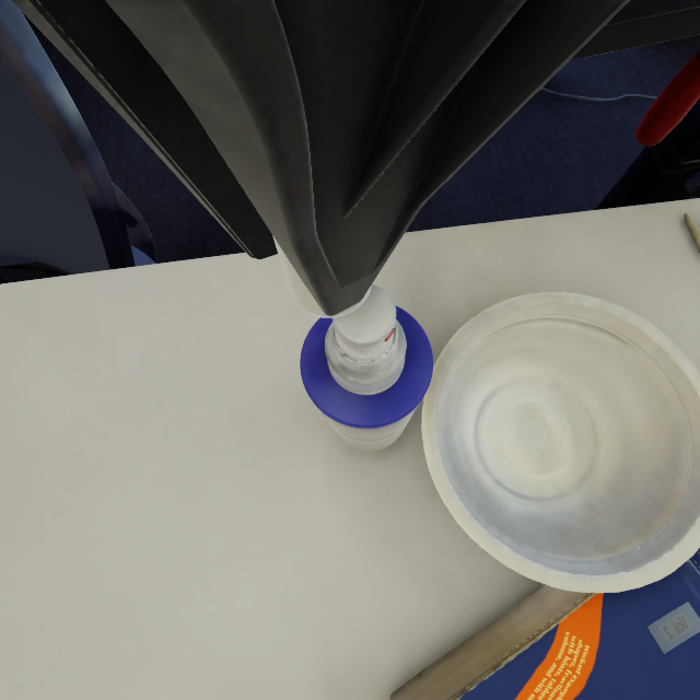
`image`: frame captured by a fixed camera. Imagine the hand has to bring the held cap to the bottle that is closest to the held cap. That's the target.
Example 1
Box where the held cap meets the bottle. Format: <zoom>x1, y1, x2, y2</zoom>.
<zoom>210, 150, 430, 370</zoom>
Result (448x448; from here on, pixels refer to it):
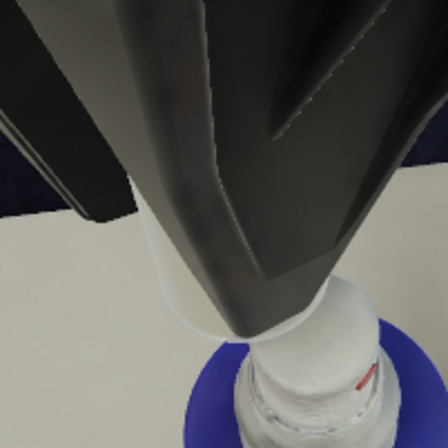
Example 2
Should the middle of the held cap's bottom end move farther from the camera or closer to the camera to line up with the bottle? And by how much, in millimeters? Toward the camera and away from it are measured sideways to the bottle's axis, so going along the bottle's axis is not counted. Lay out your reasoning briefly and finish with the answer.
Leading end at [244, 268], bottle at [313, 330]
Gap along the axis ≈ 2.7 mm
Pushed straight on, it lands at [246, 277]
Its miss has a component of 62.5 px farther from the camera
Scale that way ≈ 6.97 px/mm
Offset = 62.5 / 6.97 = 9.0 mm
Answer: 9.0 mm closer
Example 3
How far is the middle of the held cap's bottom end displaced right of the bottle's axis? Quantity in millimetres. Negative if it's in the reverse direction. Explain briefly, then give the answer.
Leading end at [244, 268], bottle at [313, 330]
Gap along the axis ≈ 2.7 mm
Pushed straight on, it lands at [246, 277]
Its miss has a component of 57.6 px left
Scale that way ≈ 7.55 px/mm
Offset = 57.6 / 7.55 = 7.6 mm
Answer: -7.6
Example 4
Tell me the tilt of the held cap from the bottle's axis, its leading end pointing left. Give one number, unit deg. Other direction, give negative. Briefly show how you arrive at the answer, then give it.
Leading end at [244, 268]
10 mm back along its center line: [237, 222]
If it were straight, that would be at [236, 232]
The difference has a component of 2.8 px right
At about 8.3 px/mm, that's 2.8 / 8.3 = 0.3 mm
Its upper end leans asin(0.3 / 10) = 2° that way, so its leading end points left
Answer: +2
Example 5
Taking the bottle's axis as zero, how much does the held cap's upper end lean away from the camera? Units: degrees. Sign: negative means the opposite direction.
+8
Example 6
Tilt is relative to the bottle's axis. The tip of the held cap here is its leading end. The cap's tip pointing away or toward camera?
toward
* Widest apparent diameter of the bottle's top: 132 px
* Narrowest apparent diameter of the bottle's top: 124 px
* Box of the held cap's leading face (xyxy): [160, 200, 329, 343]
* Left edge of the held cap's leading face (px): [160, 280]
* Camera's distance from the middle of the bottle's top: 11.6 cm
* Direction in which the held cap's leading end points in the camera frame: [0.04, 0.42, 0.91]
